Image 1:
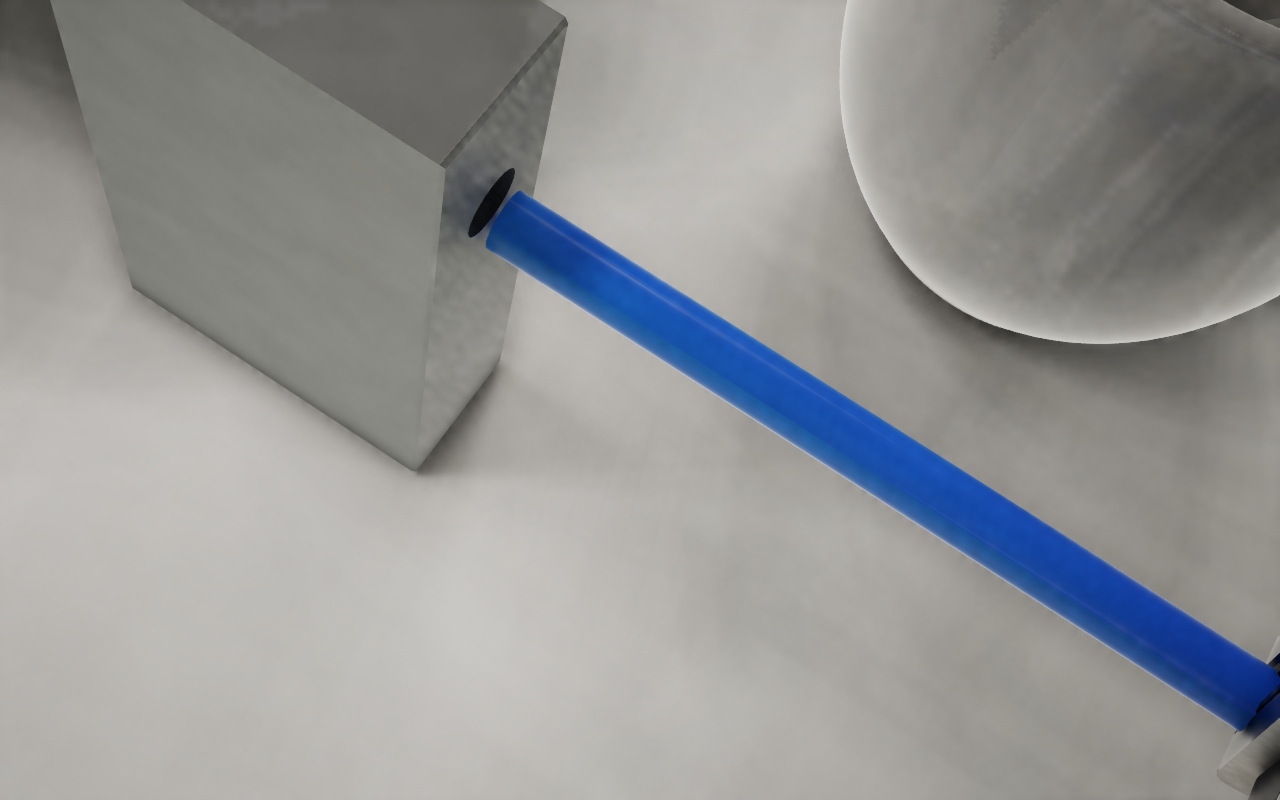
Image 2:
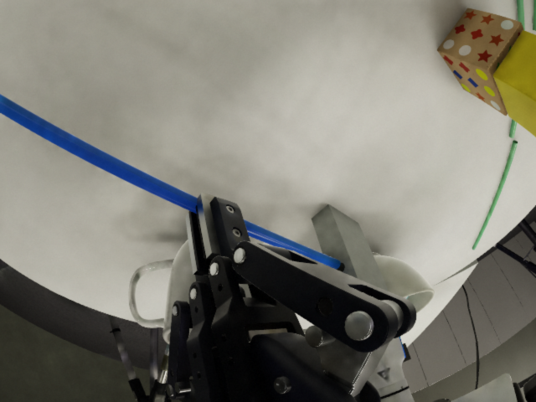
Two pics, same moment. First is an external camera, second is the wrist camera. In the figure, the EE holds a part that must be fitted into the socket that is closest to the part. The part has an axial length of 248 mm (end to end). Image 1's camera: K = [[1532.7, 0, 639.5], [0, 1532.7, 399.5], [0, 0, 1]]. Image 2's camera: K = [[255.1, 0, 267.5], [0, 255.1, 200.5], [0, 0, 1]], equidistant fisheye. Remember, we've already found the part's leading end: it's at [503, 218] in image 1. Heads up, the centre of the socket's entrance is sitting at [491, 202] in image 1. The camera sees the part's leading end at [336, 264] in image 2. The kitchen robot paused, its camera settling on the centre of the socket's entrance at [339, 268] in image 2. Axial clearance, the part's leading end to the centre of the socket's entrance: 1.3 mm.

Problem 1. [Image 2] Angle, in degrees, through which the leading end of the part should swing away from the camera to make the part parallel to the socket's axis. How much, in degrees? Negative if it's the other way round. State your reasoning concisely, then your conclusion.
If it were straight, the part would be seen about 39° from end-on
It's seen about 38° from end-on
Its tail end leans 39 - 38 = 1° towards the camera, so its leading end points away from the camera
Answer: -1

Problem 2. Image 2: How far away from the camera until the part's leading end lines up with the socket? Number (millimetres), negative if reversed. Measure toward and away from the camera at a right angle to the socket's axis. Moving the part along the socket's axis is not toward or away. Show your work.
Image 2: leading end at [336, 264], socket at [339, 268]
Image 1: leading end at [503, 218], socket at [491, 202]
Let g be the gap along the axis, d the offset away from image 2's camera, and s the offset downward in image 2
s ≈ -1.8 mm
In image 2 it looks 3.5 mm out along the axis: 0.62 g + 0.78 d + 0.01 s = 3.5
In image 1 it looks 2.1 mm out along the axis: 0.97 g + 0.22 d - 0.05 s = 2.1
Solving: g = 1.3 mm, d = 3.5 mm
Answer: -3.5

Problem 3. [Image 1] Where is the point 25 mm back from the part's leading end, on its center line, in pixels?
[678, 332]

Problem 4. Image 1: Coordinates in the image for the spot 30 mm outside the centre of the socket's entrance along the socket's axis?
[708, 340]

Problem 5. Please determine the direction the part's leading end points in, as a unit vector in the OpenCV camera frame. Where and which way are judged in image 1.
[-0.83, -0.55, 0.10]

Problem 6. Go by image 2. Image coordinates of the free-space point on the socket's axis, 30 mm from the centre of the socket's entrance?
[315, 258]

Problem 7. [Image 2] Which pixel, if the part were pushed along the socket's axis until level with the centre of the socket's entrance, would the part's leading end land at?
[337, 264]

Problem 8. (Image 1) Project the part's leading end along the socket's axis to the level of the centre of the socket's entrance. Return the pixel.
[494, 213]

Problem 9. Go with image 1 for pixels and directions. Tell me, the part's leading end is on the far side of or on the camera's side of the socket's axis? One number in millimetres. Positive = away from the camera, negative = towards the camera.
3.8

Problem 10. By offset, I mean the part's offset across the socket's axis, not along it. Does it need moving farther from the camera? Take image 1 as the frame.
No.
